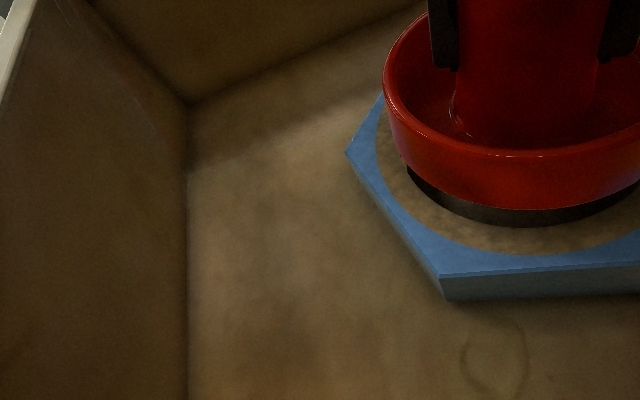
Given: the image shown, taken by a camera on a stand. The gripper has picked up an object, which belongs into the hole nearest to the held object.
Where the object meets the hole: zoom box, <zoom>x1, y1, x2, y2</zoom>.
<zoom>250, 0, 640, 390</zoom>
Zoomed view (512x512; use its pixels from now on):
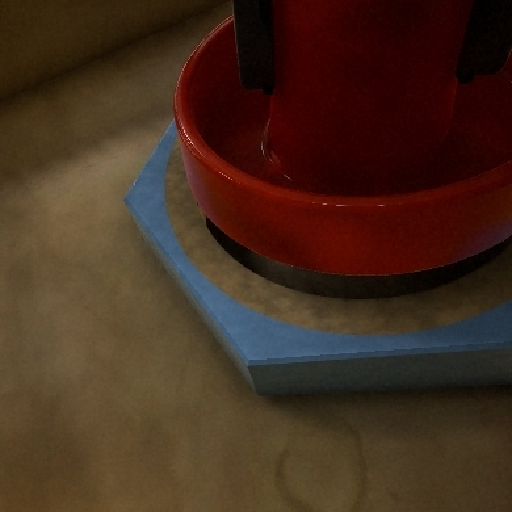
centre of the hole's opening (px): x=350, y=157
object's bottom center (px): x=352, y=141
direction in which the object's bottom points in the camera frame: [0.30, 0.58, 0.76]
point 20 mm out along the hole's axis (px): x=353, y=97
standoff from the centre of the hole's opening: 9.6 mm
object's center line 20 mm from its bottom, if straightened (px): x=357, y=74
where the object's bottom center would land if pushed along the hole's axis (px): x=350, y=168
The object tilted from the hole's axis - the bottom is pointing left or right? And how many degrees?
left, 1 degree
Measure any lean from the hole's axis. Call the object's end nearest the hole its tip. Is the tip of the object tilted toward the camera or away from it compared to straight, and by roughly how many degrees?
Toward the camera, 7°
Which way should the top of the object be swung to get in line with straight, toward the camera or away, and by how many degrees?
Toward the camera, 7°
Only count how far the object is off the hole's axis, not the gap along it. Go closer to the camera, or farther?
Farther.
